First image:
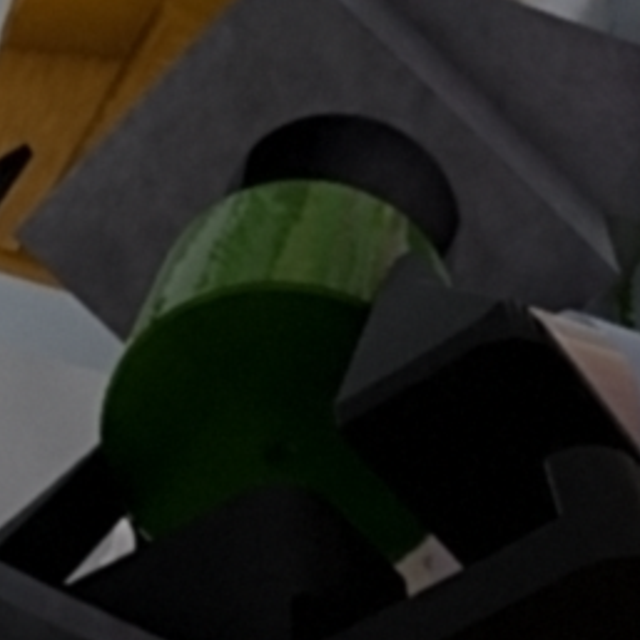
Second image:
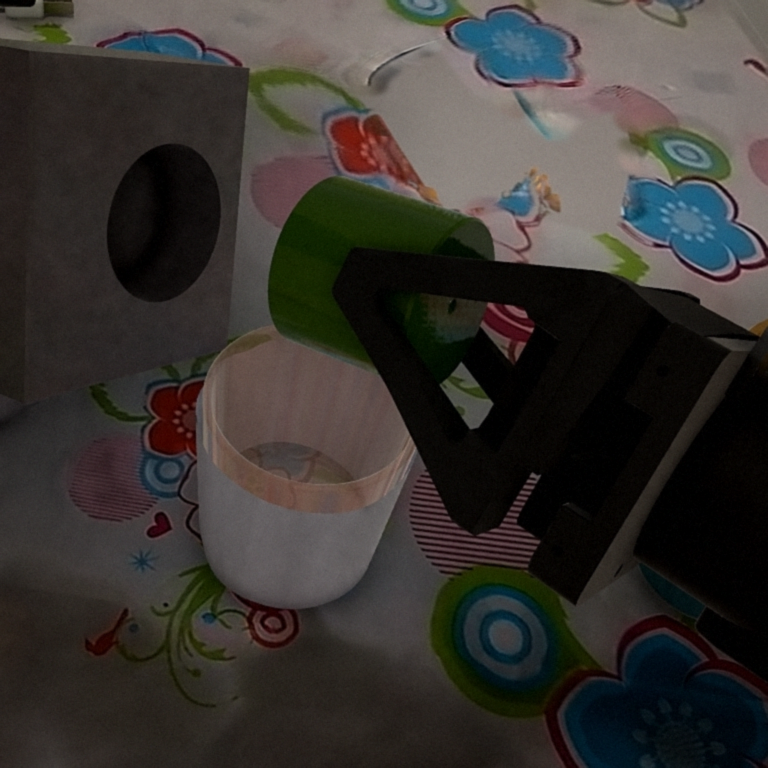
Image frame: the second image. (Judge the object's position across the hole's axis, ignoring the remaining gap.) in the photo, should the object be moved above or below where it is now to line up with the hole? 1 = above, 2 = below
2
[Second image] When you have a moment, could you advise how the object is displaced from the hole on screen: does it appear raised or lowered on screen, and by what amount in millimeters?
Raised, 1.5 mm
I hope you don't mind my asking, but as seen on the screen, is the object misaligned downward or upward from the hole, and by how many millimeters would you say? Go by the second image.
Upward, 1.5 mm
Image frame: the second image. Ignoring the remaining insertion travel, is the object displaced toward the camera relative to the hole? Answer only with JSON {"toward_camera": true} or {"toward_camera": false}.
{"toward_camera": false}
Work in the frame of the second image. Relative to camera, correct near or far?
Near
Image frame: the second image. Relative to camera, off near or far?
Far
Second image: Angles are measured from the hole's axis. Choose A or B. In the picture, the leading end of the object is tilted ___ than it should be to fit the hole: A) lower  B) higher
B
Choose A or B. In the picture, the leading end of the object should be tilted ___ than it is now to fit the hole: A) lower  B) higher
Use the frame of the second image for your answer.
A
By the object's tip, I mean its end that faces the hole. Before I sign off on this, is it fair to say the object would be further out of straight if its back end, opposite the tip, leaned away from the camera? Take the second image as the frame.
Yes
